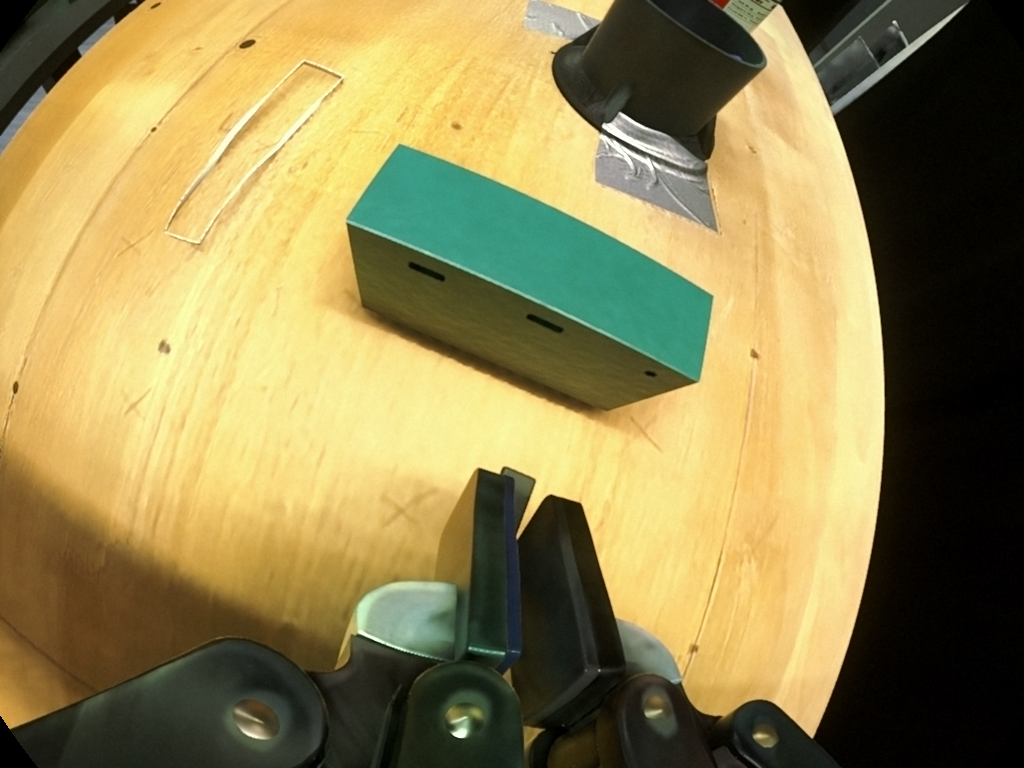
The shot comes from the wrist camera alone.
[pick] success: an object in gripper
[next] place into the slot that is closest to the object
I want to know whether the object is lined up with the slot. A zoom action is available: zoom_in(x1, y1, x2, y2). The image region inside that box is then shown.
zoom_in(350, 250, 630, 530)
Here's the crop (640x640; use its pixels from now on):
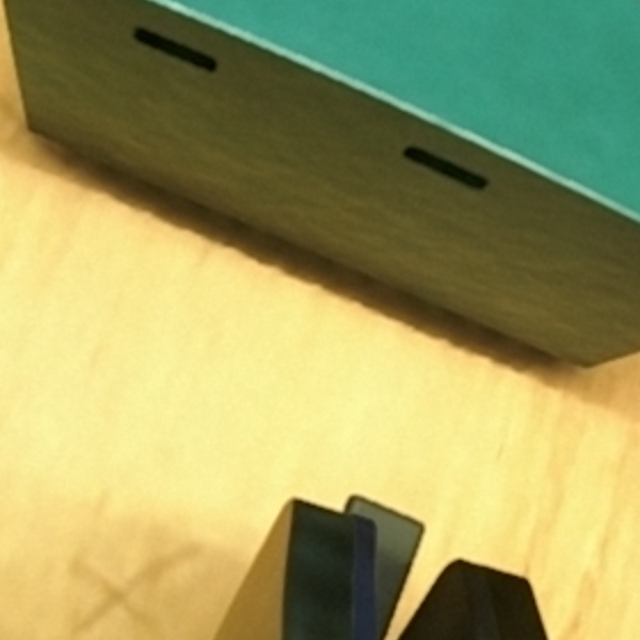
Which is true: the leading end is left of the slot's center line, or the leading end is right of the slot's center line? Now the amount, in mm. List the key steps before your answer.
Leading end at [389, 507], slot at [445, 168]
Gap along the axis ≈ 34.6 mm
Pushed straight in, it lands at [502, 177]
Its miss has a component of 56.4 px right
Scale that way ≈ 9.82 px/mm
Offset = 56.4 / 9.82 = 5.7 mm
Answer: Right, 5.7 mm
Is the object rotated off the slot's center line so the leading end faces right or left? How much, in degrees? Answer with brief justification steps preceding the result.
Leading end at [389, 507]
10 mm back along its center line: [351, 610]
If it were straight, that would be at [352, 610]
The difference has a component of 1.2 px left
At about 11.15 px/mm, that's 1.2 / 11.15 = 0.1 mm
Its rear end leans asin(0.1 / 10) = 1° that way, so its leading end points right
Answer: Right, 1 degree
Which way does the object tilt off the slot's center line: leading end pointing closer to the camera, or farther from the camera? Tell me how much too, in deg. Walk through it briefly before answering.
If it were straight, the object would be seen about 85° from end-on
It's seen about 84° from end-on
Its rear end leans 85 - 84 = 1° closer to the camera, so its leading end points farther from the camera
Answer: Farther, 1 degree
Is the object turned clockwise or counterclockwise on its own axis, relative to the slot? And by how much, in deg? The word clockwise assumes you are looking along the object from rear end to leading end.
Clockwise, 7 degrees
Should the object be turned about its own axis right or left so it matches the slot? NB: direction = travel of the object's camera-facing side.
Left
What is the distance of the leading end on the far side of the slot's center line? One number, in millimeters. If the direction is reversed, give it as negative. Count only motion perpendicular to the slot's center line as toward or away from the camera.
-2.3
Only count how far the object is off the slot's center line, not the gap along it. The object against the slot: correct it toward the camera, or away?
away
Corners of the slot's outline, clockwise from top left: [409, 143], [492, 181], [479, 192], [399, 155]
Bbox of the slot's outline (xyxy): [399, 143, 492, 192]
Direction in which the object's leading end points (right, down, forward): [0.34, -0.89, 0.29]
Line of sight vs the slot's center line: 65 degrees
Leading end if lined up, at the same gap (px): [330, 488]
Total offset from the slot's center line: 6.2 mm
